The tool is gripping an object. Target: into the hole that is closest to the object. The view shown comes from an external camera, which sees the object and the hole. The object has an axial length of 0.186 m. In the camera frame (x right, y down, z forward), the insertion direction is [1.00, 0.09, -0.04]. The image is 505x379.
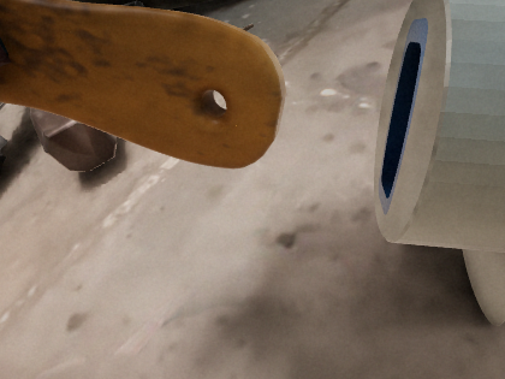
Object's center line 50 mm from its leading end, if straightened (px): x=104, y=103
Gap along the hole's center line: 32 mm
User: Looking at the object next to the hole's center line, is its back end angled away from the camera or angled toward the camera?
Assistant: Toward
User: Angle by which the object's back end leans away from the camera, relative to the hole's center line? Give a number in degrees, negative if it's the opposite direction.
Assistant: -3
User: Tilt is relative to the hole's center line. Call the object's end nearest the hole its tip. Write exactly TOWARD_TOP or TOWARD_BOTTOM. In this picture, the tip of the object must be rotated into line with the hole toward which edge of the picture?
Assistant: TOWARD_TOP
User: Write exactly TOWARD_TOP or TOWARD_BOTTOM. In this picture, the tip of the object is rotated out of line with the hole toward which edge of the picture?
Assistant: TOWARD_BOTTOM
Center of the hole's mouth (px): x=397, y=125
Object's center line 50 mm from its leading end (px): x=97, y=68
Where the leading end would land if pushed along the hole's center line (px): x=397, y=124
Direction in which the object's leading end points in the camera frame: [0.97, 0.23, 0.06]
